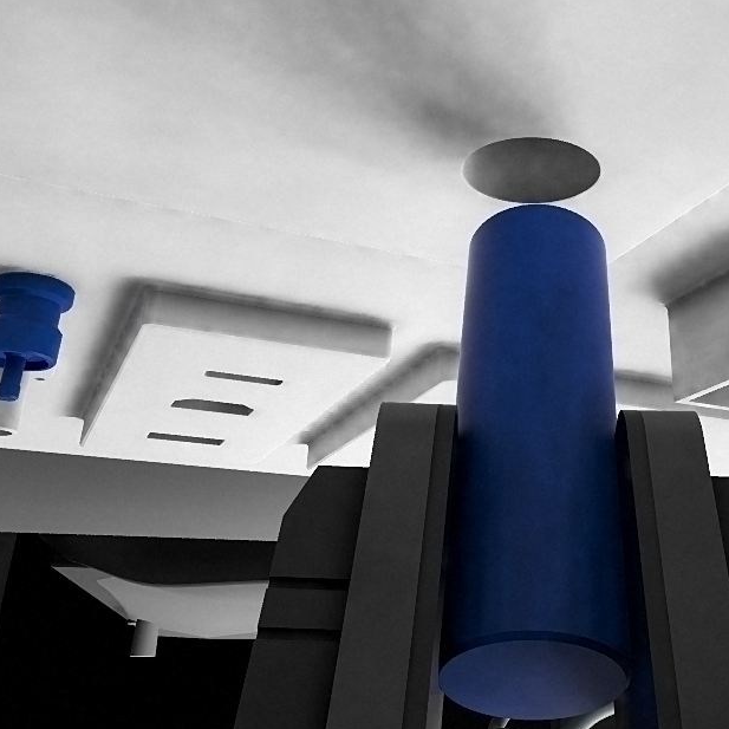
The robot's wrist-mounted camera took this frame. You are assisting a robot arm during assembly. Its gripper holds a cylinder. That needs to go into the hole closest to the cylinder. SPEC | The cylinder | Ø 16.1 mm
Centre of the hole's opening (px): (531, 173)
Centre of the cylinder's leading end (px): (537, 252)
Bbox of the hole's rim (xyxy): [462, 138, 599, 203]
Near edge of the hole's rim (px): (531, 138)
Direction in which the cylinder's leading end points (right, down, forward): [0.01, -0.67, 0.75]
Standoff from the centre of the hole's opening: 10.9 mm
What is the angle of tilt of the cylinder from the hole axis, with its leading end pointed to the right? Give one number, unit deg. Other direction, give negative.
1
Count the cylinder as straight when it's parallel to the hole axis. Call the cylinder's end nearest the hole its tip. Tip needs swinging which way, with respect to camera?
Toward the camera.
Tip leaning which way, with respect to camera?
Away from the camera.
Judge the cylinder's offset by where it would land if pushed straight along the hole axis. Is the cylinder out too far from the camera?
No
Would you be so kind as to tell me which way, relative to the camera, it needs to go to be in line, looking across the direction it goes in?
Away from the camera
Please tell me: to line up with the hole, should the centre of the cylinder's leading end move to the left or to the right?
Left
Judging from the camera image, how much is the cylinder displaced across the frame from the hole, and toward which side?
0.7 mm toward the right
